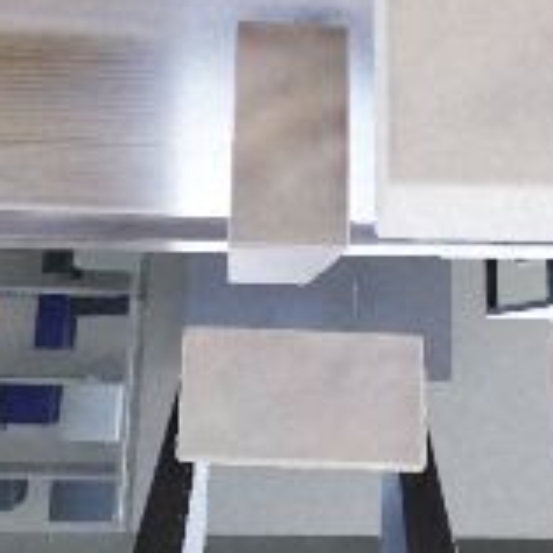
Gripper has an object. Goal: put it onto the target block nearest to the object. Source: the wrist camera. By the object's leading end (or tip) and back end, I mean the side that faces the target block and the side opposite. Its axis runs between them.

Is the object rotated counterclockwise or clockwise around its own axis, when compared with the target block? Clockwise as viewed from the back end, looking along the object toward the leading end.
counterclockwise
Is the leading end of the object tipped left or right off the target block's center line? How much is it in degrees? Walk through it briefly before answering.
Leading end at (298, 347)
10 mm back along its center line: (295, 416)
If it were straight, that would be at (296, 416)
The difference has a component of 1.1 px left
At about 6.76 px/mm, that's 1.1 / 6.76 = 0.2 mm
Its back end leans asin(0.2 / 10) = 1° that way, so its leading end points right
Answer: right, 1 degree
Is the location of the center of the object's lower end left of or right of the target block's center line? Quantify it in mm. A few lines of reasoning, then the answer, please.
Leading end at (298, 347), target block at (276, 269)
Gap along the axis ≈ 11.4 mm
Pushed straight on, it lands at (300, 270)
Its miss has a component of 24.6 px right
Scale that way ≈ 6.49 px/mm
Offset = 24.6 / 6.49 = 3.8 mm
Answer: right, 3.8 mm
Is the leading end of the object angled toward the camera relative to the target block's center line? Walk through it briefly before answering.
If it were straight, the object would be seen about 90° from end-on
It's seen about 86° from end-on
Its back end leans 90 - 86 = 4° toward the camera, so its leading end points away from the camera
Answer: no
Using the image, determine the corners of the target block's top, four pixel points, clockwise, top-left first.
(224, 246), (352, 250), (309, 284), (226, 282)
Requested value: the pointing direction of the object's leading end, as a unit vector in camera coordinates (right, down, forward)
[0.04, -0.95, 0.31]
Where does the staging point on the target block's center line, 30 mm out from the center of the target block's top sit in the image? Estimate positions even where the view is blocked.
(268, 478)
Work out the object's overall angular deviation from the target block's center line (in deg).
4 degrees
